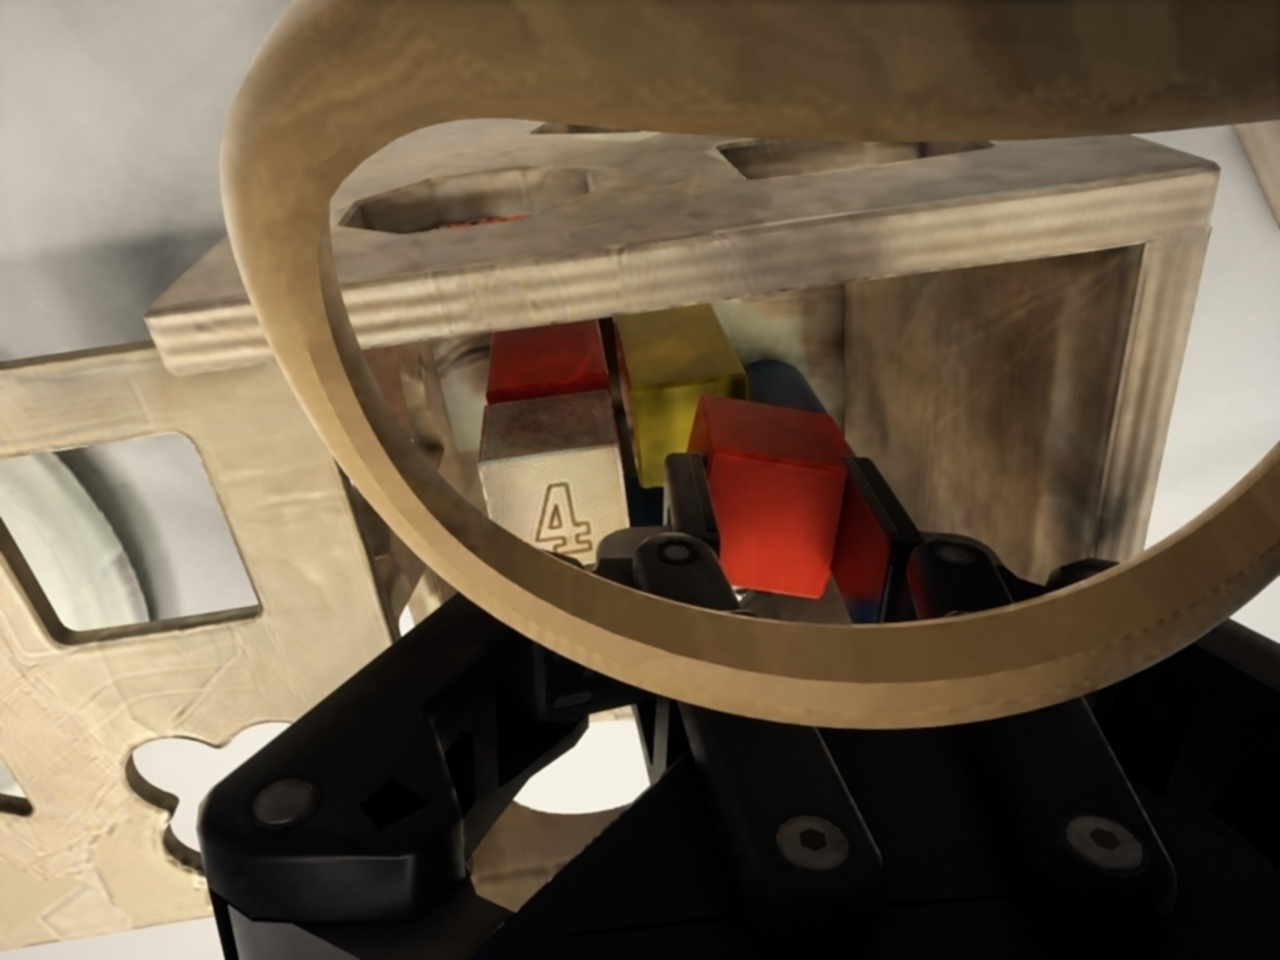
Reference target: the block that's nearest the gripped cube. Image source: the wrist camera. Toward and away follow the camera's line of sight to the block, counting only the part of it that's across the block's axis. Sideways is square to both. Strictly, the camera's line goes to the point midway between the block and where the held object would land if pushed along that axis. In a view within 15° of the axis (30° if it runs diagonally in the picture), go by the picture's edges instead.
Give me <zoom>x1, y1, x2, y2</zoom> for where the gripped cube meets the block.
<zoom>610, 270, 960, 620</zoom>
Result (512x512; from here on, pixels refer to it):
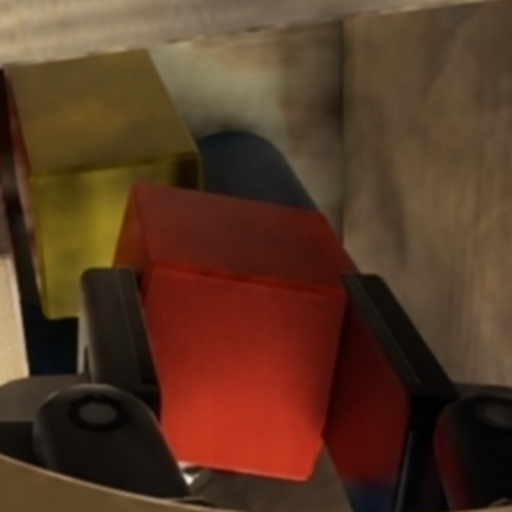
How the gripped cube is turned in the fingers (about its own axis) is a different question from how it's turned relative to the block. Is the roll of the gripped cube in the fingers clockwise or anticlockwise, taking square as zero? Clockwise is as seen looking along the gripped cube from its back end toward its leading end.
Clockwise
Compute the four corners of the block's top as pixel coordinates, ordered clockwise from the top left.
(28, 173), (203, 151), (208, 302), (44, 324)
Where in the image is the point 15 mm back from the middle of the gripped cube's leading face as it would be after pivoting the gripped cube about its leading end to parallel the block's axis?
(228, 337)
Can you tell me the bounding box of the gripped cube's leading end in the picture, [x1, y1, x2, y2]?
[90, 177, 327, 381]
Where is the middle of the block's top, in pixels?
(121, 240)
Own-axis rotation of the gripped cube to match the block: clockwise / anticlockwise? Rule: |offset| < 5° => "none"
Anticlockwise
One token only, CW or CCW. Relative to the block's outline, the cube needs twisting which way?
CCW
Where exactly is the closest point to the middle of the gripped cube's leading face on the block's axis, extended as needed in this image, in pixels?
(147, 319)
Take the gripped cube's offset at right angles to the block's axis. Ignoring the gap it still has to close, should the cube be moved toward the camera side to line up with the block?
No
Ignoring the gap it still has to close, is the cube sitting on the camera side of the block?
Yes
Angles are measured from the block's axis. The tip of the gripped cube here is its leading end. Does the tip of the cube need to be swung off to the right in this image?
No.
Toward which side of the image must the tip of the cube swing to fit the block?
Left
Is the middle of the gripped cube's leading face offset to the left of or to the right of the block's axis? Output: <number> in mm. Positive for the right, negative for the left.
10
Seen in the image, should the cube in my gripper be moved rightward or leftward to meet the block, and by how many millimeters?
Leftward, 10 mm
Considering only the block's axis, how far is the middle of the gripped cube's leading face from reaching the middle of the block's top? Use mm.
25 mm
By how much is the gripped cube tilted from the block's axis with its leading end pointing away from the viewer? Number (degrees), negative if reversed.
4
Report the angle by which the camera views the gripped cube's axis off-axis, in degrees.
28
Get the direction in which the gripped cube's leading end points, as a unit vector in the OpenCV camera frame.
[-0.02, -0.46, 0.89]
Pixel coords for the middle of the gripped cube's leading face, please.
(205, 283)
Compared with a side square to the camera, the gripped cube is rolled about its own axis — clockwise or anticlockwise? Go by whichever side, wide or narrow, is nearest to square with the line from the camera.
Clockwise
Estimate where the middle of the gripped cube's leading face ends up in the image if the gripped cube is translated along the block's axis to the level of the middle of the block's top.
(173, 207)
